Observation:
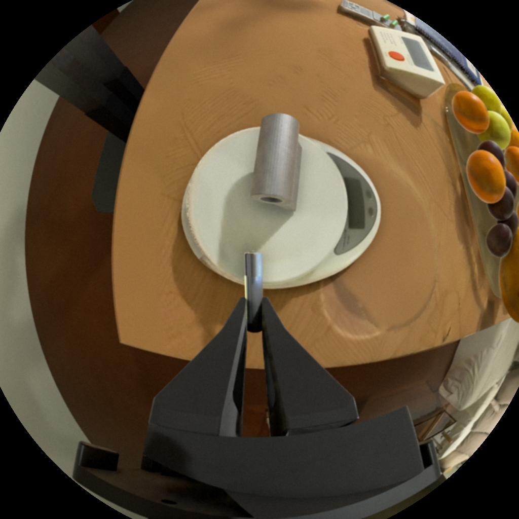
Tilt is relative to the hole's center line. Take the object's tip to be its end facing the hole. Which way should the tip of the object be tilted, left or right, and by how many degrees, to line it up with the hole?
Right, 8 degrees
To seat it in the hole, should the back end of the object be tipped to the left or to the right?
left
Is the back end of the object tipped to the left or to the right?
right
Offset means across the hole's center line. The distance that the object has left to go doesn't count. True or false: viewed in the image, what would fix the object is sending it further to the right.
True
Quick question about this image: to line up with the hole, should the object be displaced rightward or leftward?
It should be displaced rightward.
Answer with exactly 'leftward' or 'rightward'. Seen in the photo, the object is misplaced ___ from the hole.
leftward
